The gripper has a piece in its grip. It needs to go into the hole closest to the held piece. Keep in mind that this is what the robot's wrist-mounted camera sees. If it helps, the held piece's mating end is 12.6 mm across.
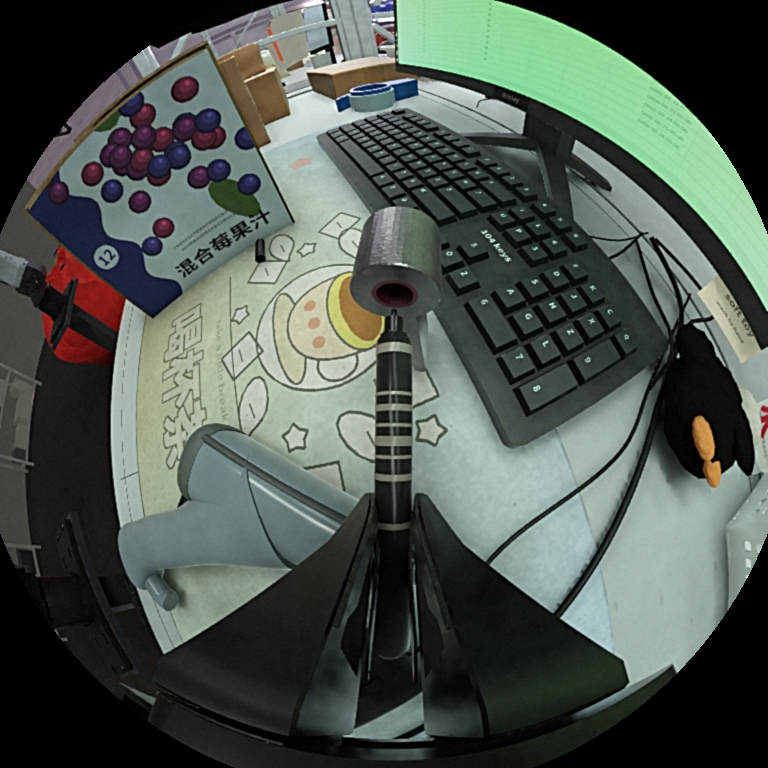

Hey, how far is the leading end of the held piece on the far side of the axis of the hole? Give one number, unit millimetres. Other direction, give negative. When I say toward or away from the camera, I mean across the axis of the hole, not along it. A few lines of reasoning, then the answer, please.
Leading end at (394, 308), hole at (394, 294)
Gap along the axis ≈ 2.7 mm
Pushed straight in, it lands at (394, 302)
Its miss has a component of 7.7 px away from the camera
Scale that way ≈ 1.59 px/mm
Offset = 7.7 / 1.59 = 4.8 mm
Final answer: 4.8

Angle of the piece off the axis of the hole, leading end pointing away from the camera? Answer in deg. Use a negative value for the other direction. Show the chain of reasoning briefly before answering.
If it were straight, the piece would be seen about 57° from end-on
It's seen about 64° from end-on
Its tail end leans 64 - 57 = 7° away from the camera, so its leading end points toward the camera
Final answer: -7

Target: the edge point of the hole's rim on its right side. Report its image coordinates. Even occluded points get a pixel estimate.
(413, 297)

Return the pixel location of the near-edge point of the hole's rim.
(396, 283)

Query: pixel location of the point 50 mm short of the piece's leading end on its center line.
(393, 451)

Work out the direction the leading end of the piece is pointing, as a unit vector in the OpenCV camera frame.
[0.01, -0.98, 0.18]

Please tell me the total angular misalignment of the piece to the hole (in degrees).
9°
